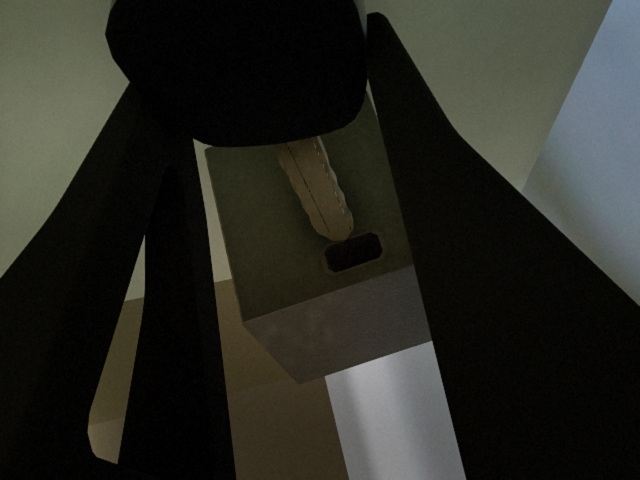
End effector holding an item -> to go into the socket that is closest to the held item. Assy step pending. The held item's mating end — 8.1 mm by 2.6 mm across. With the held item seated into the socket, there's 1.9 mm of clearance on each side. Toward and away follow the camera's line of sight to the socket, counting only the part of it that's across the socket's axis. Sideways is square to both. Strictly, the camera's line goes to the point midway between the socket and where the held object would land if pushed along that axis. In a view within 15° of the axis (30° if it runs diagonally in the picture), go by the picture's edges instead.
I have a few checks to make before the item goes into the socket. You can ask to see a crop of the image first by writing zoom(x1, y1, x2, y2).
zoom(260, 150, 410, 300)
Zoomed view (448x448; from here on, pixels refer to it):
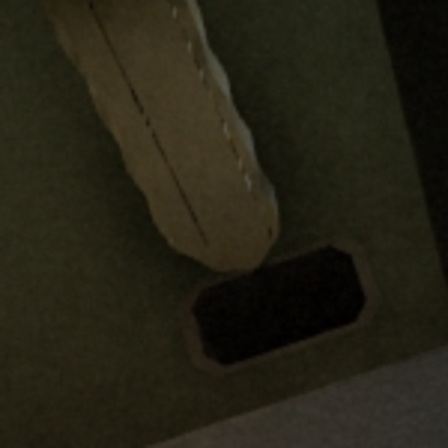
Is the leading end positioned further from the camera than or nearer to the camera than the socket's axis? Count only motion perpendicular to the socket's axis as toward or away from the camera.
Further
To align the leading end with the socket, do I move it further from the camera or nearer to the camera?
Nearer
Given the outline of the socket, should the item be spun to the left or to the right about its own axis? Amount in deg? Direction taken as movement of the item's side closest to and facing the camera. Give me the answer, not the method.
14° right
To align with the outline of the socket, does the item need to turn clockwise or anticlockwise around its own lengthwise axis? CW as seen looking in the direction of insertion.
Anticlockwise
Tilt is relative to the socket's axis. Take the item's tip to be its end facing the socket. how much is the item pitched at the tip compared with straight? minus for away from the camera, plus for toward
+2°
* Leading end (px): (238, 259)
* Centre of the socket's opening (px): (278, 305)
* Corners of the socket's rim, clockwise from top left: (186, 294), (345, 239), (371, 316), (209, 372)
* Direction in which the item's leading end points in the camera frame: [0.24, 0.47, 0.85]
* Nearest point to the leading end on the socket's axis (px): (264, 275)
